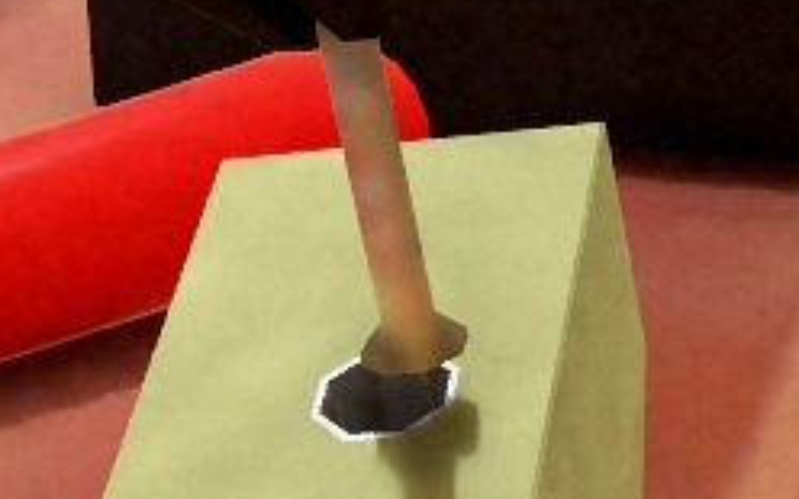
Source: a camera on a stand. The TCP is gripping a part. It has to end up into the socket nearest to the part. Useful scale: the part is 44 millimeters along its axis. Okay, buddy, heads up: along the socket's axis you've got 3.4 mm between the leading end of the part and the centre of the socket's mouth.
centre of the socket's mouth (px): [385, 392]
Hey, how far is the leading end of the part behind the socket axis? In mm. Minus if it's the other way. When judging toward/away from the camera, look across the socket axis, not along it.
-2.2
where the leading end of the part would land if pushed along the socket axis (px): [426, 399]
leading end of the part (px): [417, 362]
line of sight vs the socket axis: 54.1 degrees
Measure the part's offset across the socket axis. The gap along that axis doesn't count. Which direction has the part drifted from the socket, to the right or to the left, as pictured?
It has drifted to the right.
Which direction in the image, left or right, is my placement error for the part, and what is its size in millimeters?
Right, 2.8 mm
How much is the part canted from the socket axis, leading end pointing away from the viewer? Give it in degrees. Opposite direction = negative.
-12.9
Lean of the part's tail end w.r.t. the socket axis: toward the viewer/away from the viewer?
away
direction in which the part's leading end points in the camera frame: [0.21, 0.85, 0.49]
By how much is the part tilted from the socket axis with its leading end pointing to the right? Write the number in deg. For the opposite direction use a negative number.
-2.1
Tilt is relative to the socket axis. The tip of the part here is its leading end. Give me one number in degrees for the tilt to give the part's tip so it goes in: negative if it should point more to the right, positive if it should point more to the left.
-2.1°
